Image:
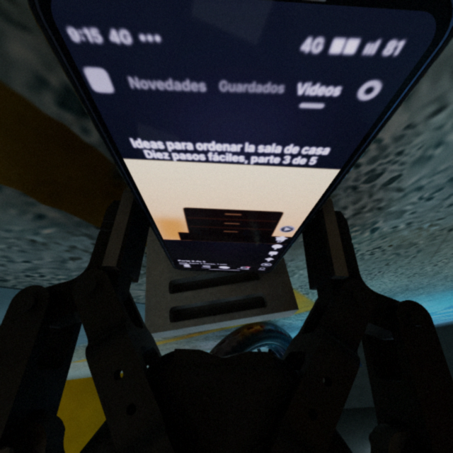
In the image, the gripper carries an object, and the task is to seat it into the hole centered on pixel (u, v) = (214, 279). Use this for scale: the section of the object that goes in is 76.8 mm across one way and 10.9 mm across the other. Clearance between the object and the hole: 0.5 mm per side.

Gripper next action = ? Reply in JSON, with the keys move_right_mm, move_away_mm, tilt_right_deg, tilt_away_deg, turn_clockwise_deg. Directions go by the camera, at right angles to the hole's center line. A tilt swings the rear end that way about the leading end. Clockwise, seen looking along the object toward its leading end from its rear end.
{"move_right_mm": -8.9, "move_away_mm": -4.4, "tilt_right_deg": -5, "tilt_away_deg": 5, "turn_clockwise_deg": -10}
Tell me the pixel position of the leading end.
(222, 266)
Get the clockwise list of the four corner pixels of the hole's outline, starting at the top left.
(168, 280), (258, 266), (261, 279), (168, 294)
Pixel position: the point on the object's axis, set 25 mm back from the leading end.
(223, 255)
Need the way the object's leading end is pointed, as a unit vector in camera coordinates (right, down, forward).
[-0.04, 0.45, 0.89]
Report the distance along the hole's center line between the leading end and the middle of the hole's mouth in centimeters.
Can't tell exactly at this size: probably 0.4 to 2.5 cm. A closer look would help.
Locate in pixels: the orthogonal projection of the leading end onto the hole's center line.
(212, 274)
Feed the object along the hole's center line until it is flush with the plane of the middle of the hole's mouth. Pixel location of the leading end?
(223, 272)
